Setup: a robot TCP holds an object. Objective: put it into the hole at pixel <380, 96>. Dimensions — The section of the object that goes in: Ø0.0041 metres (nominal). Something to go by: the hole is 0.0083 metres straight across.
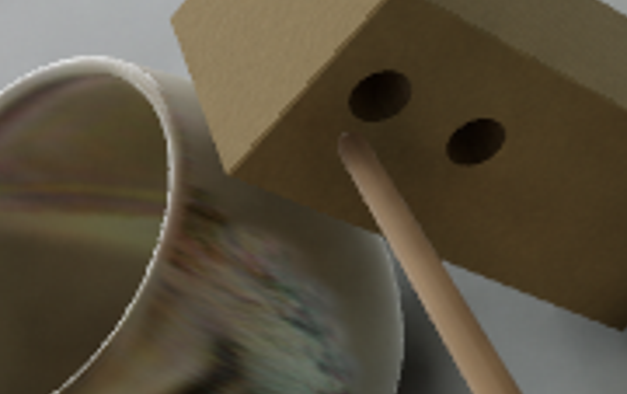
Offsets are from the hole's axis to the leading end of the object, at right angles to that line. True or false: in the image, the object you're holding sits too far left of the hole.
True
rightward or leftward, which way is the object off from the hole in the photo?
leftward
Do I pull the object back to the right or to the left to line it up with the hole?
right
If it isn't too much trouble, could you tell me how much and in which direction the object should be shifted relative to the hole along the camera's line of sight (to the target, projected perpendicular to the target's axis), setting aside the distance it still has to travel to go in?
2 mm toward the camera
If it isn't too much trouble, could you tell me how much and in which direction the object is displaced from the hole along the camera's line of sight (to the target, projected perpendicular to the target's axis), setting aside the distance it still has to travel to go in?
2 mm away from the camera
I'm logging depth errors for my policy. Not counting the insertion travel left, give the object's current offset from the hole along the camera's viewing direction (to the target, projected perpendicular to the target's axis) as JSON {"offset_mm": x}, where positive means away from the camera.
{"offset_mm": 2}
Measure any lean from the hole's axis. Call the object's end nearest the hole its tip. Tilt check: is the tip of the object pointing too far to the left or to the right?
left
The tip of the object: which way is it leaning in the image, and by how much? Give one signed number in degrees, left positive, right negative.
5°
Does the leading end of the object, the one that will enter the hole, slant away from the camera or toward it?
away
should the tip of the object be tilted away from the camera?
no
